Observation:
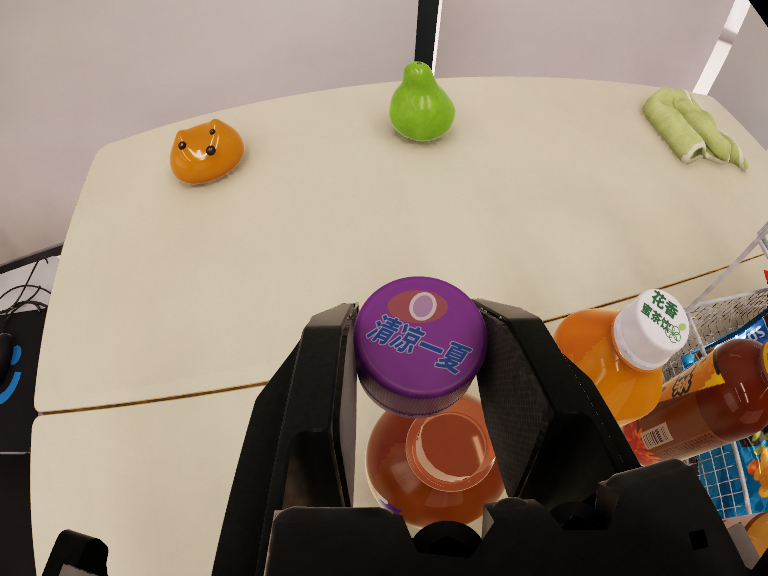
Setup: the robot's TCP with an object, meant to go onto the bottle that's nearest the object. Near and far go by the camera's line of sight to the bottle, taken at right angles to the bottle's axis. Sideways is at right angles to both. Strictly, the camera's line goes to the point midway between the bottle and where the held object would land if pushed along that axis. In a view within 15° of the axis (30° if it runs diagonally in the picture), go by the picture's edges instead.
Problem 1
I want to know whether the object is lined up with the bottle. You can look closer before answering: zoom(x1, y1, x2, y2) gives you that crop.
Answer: zoom(290, 240, 580, 530)
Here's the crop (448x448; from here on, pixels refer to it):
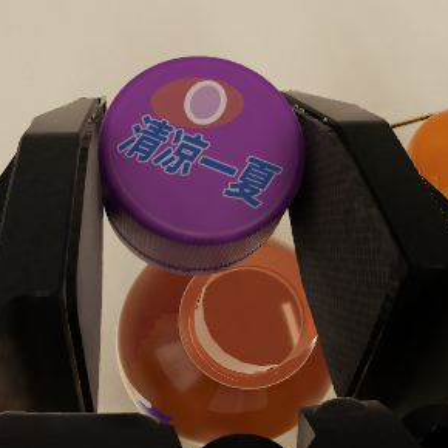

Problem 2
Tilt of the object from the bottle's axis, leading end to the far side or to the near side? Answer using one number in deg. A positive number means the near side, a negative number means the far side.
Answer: 0.0

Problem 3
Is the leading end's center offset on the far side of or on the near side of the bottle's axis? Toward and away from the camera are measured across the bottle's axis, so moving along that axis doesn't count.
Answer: Far side
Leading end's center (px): (192, 188)
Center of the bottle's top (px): (264, 304)
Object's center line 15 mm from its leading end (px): (201, 149)
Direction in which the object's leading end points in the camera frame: [-0.01, 0.53, 0.85]
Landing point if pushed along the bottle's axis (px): (183, 234)
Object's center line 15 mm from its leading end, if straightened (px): (200, 149)
